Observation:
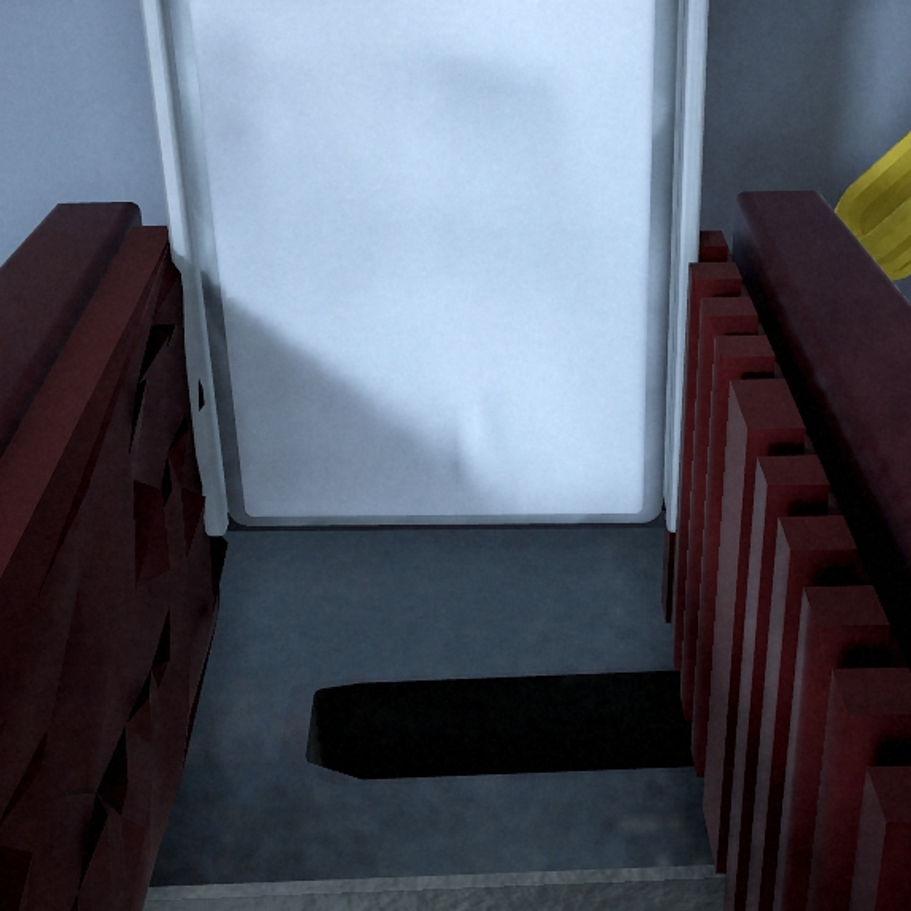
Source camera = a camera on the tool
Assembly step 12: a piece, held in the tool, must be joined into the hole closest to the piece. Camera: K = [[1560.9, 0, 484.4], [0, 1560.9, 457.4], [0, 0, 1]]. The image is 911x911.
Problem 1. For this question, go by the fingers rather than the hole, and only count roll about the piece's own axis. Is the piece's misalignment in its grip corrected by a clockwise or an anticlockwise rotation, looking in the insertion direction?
Anticlockwise

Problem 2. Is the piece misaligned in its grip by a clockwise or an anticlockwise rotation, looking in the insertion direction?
Clockwise

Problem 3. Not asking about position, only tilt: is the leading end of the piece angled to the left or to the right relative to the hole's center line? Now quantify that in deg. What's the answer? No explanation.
1° left

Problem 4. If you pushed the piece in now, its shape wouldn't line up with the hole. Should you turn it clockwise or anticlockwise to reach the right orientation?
Turn it anticlockwise.

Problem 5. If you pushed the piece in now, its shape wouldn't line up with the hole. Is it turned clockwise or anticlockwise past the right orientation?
It's turned clockwise past it.

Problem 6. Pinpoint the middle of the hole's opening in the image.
(568, 720)

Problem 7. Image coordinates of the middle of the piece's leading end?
(446, 525)

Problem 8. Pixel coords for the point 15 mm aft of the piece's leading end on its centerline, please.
(434, 235)

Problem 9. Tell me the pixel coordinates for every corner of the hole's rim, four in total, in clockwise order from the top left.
(315, 684), (813, 664), (845, 760), (302, 782)

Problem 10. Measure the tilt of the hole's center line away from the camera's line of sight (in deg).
52

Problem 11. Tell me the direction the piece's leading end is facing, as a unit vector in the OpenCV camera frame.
[0.03, 0.89, 0.46]

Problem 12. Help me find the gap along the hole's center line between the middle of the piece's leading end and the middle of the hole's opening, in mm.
12.2

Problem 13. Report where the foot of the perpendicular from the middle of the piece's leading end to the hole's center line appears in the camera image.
(565, 522)

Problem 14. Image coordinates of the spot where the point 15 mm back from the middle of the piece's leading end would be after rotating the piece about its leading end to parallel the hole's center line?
(430, 236)

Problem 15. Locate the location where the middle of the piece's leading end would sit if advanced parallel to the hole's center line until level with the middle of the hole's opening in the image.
(458, 723)
